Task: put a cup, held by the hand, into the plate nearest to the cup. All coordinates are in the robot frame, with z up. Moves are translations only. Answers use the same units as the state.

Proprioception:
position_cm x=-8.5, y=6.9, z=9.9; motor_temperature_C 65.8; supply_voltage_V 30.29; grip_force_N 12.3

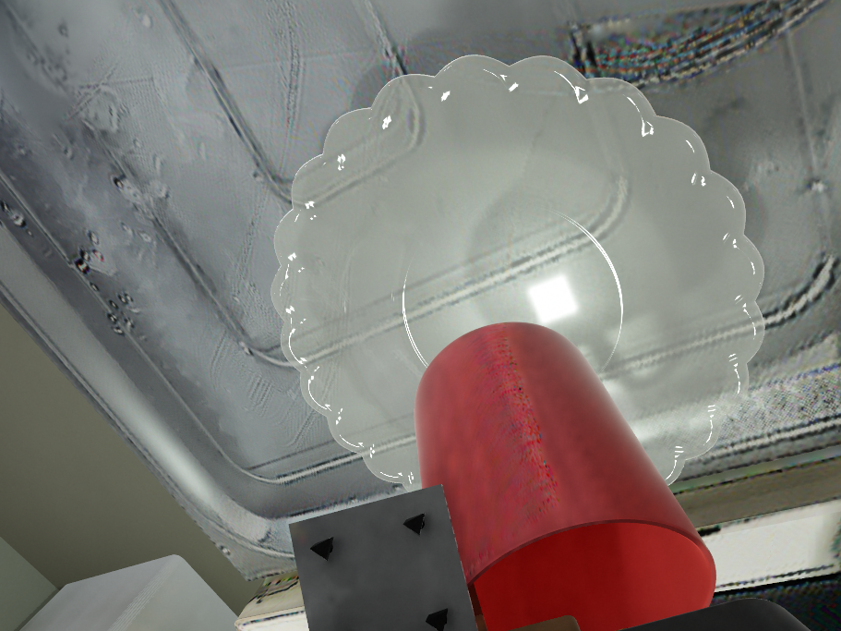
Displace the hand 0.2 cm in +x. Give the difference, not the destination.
x=0.2, y=0.0, z=0.0
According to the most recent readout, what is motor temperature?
65.8 C
